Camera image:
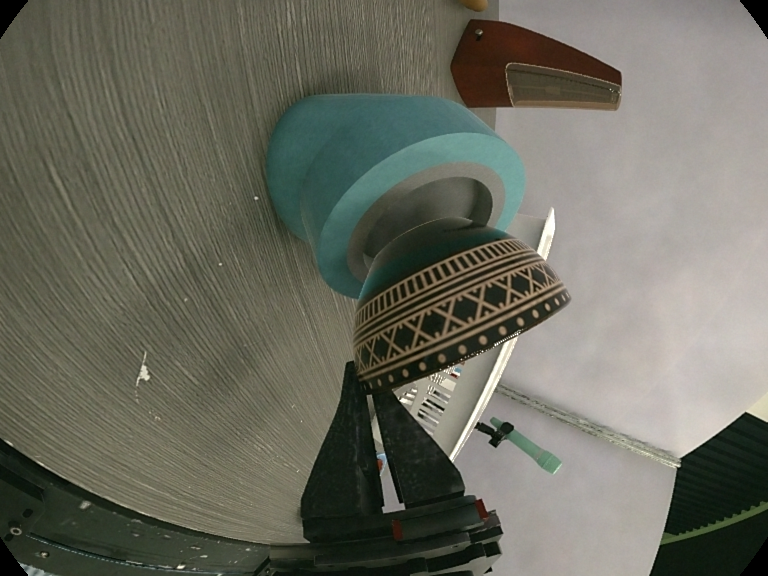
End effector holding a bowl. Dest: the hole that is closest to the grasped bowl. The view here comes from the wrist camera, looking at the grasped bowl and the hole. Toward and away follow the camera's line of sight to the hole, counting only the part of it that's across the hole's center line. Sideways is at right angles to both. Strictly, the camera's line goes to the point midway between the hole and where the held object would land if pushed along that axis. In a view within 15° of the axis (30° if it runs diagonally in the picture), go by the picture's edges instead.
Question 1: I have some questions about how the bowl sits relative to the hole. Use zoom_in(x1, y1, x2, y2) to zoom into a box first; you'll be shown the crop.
zoom_in(220, 50, 520, 350)
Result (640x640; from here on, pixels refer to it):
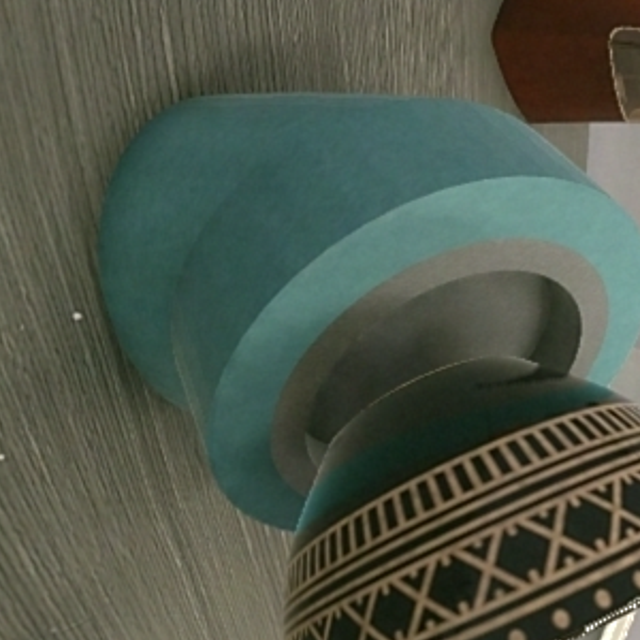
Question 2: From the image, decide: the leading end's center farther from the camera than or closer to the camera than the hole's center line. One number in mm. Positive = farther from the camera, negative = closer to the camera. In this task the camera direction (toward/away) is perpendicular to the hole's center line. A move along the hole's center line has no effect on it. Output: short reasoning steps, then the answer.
Leading end at x=427, y=412, hole at x=452, y=393
Gap along the axis ≈ 8.2 mm
Pushed straight in, it lands at x=413, y=389
Its miss has a component of 23.5 px closer to the camera
Scale that way ≈ 2.1 px/mm
Offset = 23.5 / 2.1 = 11.2 mm
=> -11.2
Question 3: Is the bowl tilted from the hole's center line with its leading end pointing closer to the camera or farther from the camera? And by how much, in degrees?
14° closer
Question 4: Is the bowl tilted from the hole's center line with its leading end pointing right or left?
right
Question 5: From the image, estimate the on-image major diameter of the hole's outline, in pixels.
307
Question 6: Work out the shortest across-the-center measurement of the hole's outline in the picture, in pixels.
171
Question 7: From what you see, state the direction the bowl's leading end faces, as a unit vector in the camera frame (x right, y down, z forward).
[-0.38, -0.90, 0.23]
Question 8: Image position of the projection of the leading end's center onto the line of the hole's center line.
x=466, y=415
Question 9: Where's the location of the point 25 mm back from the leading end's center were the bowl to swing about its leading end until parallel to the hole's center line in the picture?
x=474, y=492
